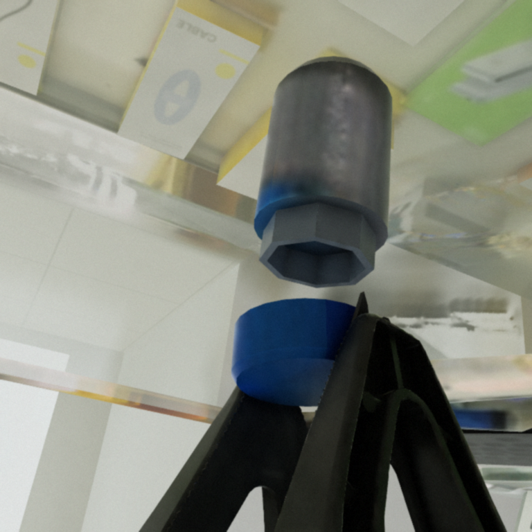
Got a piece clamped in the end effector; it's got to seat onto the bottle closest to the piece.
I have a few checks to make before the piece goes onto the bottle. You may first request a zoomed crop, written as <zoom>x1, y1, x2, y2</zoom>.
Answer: <zoom>200, 140, 480, 420</zoom>
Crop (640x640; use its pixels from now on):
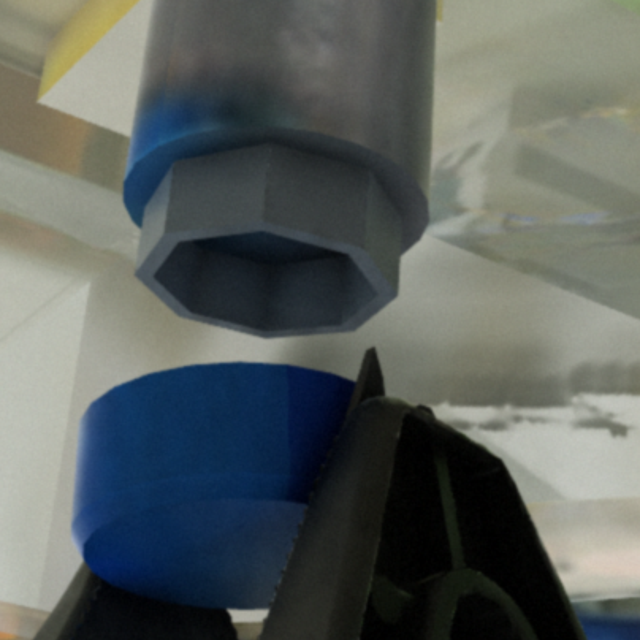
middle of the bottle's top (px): [263, 286]
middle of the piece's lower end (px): [241, 440]
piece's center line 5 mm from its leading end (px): [241, 499]
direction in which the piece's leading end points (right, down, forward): [0.04, -0.85, 0.52]
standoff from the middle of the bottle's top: 11.2 mm
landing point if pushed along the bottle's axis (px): [254, 311]
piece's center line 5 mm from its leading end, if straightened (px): [235, 501]
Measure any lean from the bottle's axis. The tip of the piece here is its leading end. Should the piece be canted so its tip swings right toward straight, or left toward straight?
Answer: Right
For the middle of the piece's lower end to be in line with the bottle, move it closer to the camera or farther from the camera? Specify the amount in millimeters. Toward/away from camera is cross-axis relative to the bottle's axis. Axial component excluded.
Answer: closer, 4.9 mm
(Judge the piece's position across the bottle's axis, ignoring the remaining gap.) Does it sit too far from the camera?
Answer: Yes.
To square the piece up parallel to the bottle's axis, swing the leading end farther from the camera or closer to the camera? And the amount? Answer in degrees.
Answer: closer, 6 degrees
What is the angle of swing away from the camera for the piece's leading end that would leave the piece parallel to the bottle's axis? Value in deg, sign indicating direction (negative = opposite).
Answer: -6
